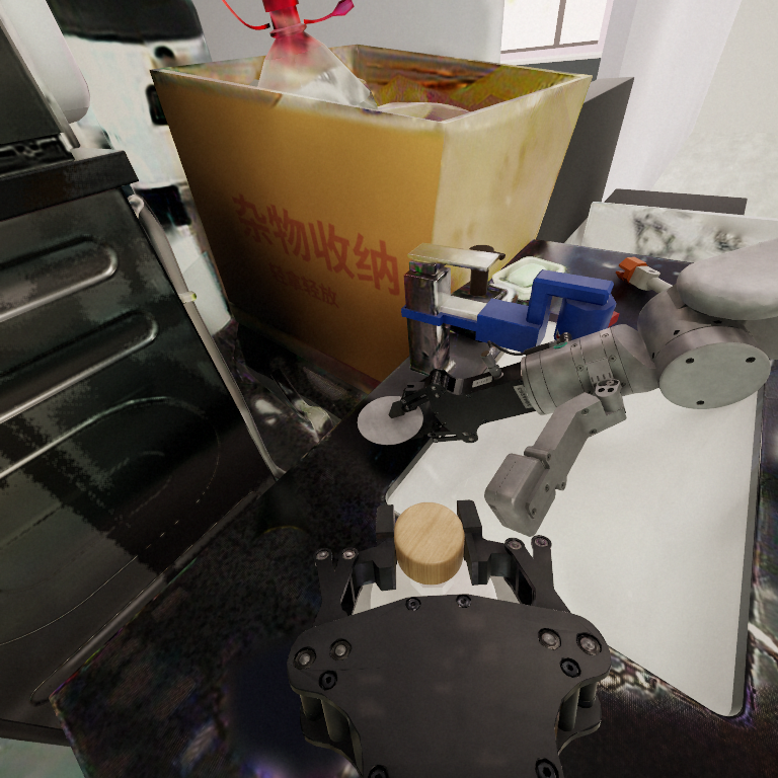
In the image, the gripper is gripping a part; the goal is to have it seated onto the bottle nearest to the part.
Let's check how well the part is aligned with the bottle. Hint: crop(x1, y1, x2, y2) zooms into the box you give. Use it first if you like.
crop(360, 500, 520, 660)
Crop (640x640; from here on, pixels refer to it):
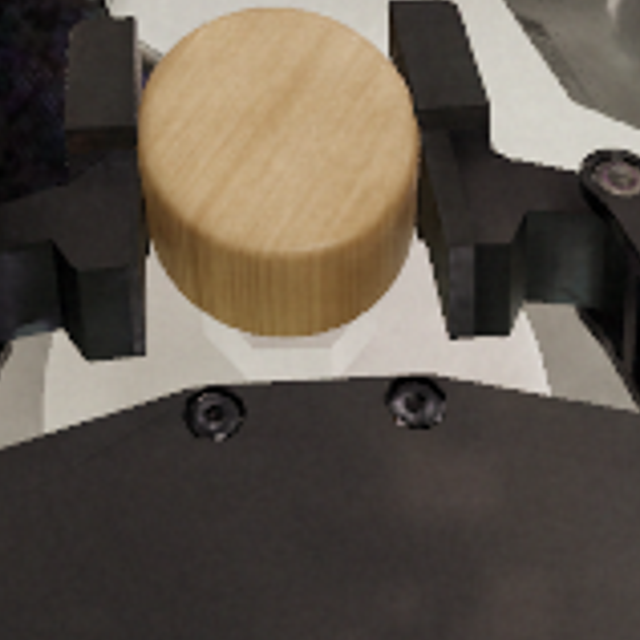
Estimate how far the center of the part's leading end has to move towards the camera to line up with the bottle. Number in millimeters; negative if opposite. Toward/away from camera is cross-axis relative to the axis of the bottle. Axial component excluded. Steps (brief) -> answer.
Bottom at (278, 204), bottle at (286, 254)
Gap along the axis ≈ 30.5 mm
Pushed straight on, it lands at (284, 311)
Its miss has a component of 57.2 px nearer to the camera
Scale that way ≈ 8.15 px/mm
Offset = 57.2 / 8.15 = 7.0 mm
Answer: -7.0
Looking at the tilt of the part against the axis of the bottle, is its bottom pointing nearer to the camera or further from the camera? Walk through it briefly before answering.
If it were straight, the part would be seen about 24° from end-on
It's seen about 30° from end-on
Its top leans 30 - 24 = 6° further from the camera, so its bottom points nearer to the camera
Answer: Nearer
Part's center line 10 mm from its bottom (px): (277, 154)
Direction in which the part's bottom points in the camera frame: [0.08, 0.80, 0.59]
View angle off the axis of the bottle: 22°
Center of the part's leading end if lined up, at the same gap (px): (281, 143)
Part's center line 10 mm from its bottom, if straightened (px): (276, 163)
